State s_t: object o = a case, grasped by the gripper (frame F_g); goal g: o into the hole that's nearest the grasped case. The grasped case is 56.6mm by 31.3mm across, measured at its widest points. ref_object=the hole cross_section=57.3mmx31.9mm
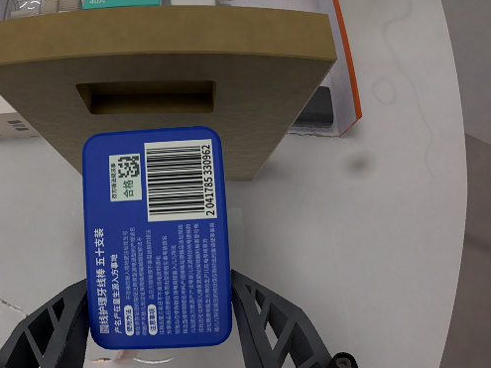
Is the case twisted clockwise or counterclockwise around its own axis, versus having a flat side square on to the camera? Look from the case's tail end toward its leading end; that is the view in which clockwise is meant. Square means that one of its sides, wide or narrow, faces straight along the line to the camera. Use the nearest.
counterclockwise
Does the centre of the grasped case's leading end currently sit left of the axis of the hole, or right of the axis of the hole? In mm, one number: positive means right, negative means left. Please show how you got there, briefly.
Leading end at [152, 137], hole at [148, 98]
Gap along the axis ≈ 15.2 mm
Pushed straight in, it lands at [153, 105]
Its miss has a component of 5.6 px right
Scale that way ≈ 2.3 px/mm
Offset = 5.6 / 2.3 = 2.4 mm
Final answer: 2.4
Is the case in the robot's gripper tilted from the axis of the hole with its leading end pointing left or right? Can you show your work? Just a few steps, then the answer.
Leading end at [152, 137]
50 mm back along its center line: [158, 254]
If it were straight, that would be at [149, 254]
The difference has a component of 8.9 px right
At about 2.43 px/mm, that's 8.9 / 2.43 = 3.7 mm
Its tail end leans asin(3.7 / 50) = 4° that way, so its leading end points left
Final answer: left
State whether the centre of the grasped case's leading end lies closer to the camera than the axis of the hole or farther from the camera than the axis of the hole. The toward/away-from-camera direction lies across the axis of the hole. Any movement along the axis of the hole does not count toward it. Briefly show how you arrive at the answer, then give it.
Leading end at [152, 137], hole at [148, 98]
Gap along the axis ≈ 15.2 mm
Pushed straight in, it lands at [153, 105]
Its miss has a component of 6.8 px farther from the camera
Scale that way ≈ 0.97 px/mm
Offset = 6.8 / 0.97 = 7.0 mm
Final answer: farther
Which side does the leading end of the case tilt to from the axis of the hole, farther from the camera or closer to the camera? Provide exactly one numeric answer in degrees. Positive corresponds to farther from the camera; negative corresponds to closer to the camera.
-4
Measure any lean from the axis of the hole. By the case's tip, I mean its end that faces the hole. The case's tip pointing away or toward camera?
toward
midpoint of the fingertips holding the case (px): [160, 284]
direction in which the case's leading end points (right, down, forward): [-0.05, -1.00, 0.07]
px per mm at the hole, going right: 2.3
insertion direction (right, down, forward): [0.02, -0.99, 0.14]
